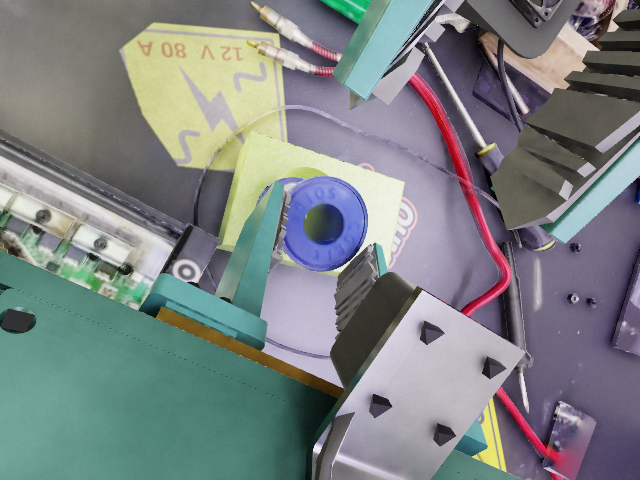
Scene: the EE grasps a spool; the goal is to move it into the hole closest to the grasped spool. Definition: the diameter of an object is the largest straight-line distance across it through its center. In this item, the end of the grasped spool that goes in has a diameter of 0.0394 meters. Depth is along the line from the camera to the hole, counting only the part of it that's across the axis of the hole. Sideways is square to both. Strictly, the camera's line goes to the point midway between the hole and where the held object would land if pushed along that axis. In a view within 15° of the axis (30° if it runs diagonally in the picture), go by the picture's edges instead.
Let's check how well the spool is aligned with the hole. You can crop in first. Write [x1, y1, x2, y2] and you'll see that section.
[190, 130, 380, 320]
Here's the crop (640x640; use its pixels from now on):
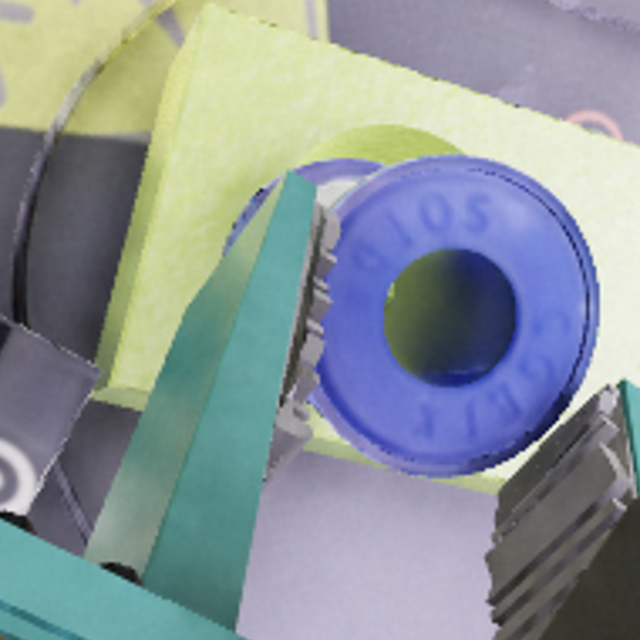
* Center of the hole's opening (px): [395, 249]
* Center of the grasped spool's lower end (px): [343, 282]
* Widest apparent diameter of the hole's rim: 256 px
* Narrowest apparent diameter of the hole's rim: 241 px
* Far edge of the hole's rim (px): [501, 199]
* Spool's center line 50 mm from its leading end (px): [443, 319]
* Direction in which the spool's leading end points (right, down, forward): [-0.31, -0.15, 0.94]
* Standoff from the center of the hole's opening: 8.7 mm
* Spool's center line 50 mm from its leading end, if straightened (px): [449, 234]
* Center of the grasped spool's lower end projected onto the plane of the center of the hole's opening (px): [329, 288]

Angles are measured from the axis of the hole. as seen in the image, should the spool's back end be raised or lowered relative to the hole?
it should be raised.

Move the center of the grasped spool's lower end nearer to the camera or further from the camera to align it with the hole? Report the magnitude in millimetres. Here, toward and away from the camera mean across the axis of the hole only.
Further, 13.3 mm

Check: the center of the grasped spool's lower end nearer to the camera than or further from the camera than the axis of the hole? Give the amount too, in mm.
Nearer, 13.3 mm

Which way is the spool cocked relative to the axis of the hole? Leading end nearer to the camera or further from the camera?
Further

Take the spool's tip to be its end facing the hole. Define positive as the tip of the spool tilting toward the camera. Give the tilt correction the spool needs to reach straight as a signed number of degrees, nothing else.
6
